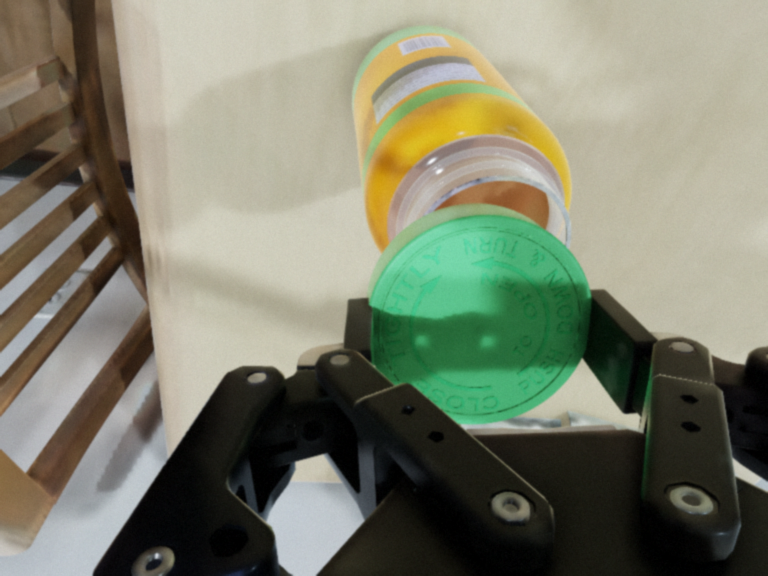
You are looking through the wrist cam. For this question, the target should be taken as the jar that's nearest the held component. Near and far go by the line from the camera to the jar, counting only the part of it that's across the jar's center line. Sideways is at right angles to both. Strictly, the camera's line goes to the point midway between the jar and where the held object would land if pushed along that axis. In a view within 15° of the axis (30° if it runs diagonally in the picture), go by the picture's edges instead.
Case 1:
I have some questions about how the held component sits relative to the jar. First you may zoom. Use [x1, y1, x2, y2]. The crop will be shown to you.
[280, 50, 690, 460]
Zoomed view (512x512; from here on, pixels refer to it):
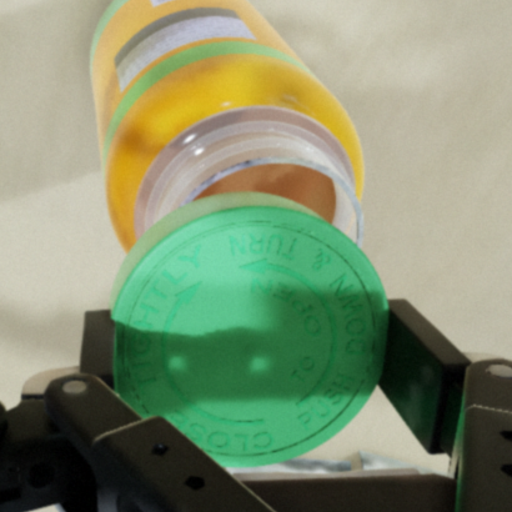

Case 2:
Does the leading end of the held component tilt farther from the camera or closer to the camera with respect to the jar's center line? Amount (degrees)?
19° farther

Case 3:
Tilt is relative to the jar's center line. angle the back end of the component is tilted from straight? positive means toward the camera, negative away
+19°

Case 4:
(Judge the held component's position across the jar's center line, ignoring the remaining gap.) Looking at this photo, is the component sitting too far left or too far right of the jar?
It's sitting too far left.

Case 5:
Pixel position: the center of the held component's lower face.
(236, 320)

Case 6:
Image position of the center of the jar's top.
(262, 252)

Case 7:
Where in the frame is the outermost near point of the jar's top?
(233, 166)

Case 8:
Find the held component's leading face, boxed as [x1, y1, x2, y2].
[107, 191, 364, 432]

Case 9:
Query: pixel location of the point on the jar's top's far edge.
(286, 323)

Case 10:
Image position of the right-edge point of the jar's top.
(364, 214)

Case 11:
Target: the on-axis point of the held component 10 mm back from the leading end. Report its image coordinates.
(243, 333)

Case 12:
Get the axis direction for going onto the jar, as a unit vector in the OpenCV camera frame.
[-0.08, -0.62, 0.78]

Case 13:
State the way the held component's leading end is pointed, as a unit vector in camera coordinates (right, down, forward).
[-0.02, -0.32, 0.95]

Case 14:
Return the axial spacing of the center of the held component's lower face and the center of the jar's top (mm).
25

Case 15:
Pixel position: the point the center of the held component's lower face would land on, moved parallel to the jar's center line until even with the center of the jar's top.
(218, 265)
